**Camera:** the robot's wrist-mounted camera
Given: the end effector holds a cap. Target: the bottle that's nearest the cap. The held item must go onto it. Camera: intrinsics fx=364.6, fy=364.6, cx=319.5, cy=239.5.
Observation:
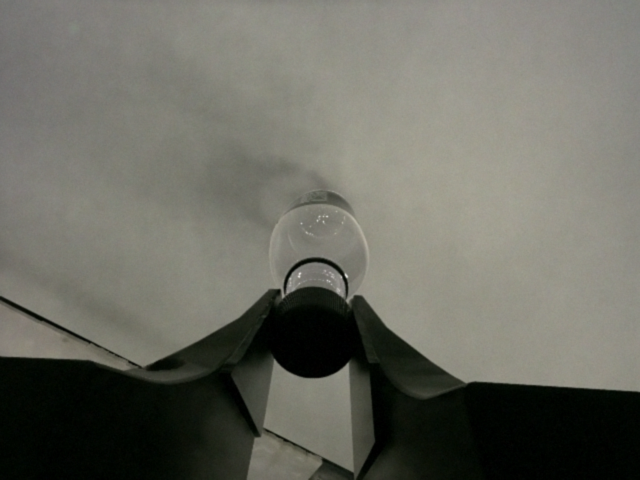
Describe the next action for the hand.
Shift the cap 3.9 mm away from the camera. Then slide it straight on.
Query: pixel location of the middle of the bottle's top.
(315, 303)
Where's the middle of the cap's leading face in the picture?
(313, 322)
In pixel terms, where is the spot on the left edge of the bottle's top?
(286, 301)
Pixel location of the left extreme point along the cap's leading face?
(273, 319)
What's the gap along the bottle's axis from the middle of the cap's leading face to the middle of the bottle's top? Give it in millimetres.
22.6 mm
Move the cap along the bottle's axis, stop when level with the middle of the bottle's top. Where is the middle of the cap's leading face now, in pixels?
(315, 295)
